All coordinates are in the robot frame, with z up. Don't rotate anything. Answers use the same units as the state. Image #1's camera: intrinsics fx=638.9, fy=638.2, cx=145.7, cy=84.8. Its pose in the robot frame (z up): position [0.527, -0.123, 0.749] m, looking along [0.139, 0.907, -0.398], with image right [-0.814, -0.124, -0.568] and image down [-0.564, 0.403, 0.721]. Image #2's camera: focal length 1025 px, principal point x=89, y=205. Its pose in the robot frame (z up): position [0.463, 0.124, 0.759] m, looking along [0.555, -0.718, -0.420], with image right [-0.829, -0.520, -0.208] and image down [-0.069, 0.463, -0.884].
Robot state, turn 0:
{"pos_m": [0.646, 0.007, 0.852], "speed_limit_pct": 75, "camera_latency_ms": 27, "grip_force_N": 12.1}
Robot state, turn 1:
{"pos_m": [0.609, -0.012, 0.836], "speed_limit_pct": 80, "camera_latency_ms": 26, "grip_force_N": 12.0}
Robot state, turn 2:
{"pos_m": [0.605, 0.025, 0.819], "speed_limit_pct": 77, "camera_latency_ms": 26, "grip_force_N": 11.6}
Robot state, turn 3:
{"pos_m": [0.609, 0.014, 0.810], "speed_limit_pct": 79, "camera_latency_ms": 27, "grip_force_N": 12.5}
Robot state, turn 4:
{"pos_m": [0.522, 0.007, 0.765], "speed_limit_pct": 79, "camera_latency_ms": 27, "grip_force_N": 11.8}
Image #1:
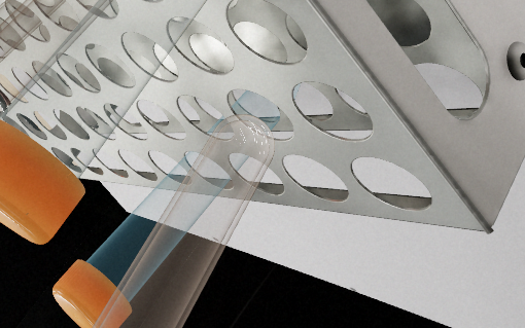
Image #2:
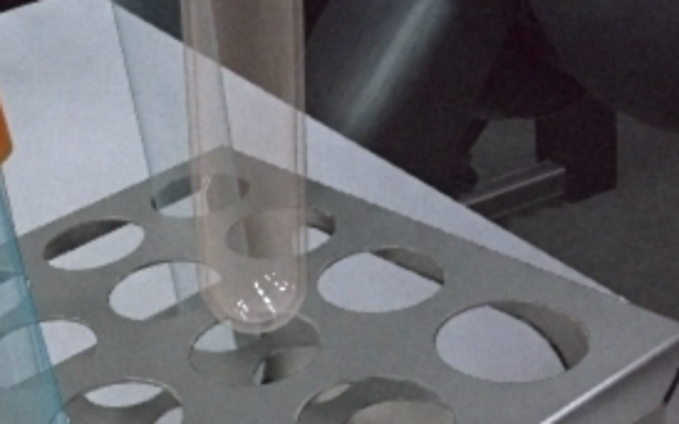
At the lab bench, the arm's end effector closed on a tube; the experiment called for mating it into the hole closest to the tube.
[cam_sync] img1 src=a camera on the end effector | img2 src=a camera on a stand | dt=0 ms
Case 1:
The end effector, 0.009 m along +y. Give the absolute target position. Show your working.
Now at [0.522, 0.007, 0.765]
Move by [0.000, 0.009, 0.000]
x: 0.522 + 0.000 = 0.522
y: 0.007 + 0.009 = 0.016
z: 0.765 + 0.000 = 0.765
Answer: [0.522, 0.016, 0.765]
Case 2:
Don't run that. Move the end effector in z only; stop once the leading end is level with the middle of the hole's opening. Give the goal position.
[0.522, 0.007, 0.762]
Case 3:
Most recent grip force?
11.8 N
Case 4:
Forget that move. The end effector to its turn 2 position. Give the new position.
[0.605, 0.025, 0.819]
